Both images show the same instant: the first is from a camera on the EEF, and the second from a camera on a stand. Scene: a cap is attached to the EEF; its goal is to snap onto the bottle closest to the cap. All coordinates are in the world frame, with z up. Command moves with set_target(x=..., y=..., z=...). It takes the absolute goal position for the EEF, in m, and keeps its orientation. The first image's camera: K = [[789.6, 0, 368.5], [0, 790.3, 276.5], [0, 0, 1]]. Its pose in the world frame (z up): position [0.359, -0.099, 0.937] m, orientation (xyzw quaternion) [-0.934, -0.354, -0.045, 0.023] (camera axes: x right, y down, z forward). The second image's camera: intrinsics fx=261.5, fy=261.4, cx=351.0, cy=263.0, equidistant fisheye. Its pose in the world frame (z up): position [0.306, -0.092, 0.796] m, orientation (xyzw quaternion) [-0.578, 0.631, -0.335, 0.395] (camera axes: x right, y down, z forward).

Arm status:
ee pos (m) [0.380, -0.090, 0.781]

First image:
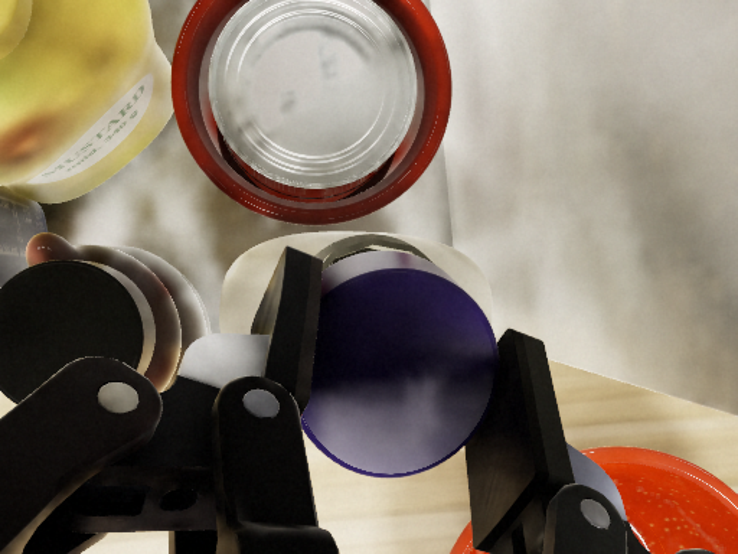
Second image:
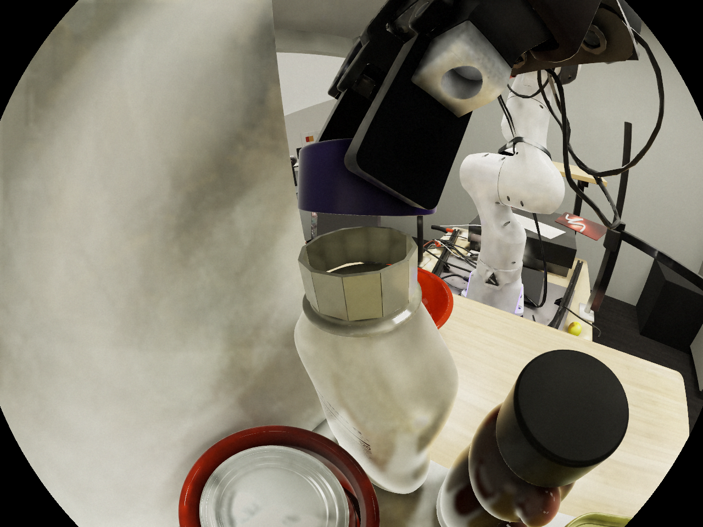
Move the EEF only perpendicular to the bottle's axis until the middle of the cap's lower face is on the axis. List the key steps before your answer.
Now at [0.380, -0.090, 0.781]
Move by [-0.003, 0.005, 0.000]
x: 0.380 - 0.003 = 0.377
y: -0.090 + 0.005 = -0.085
z: 0.781 + 0.000 = 0.781
Answer: set_target(x=0.377, y=-0.085, z=0.781)
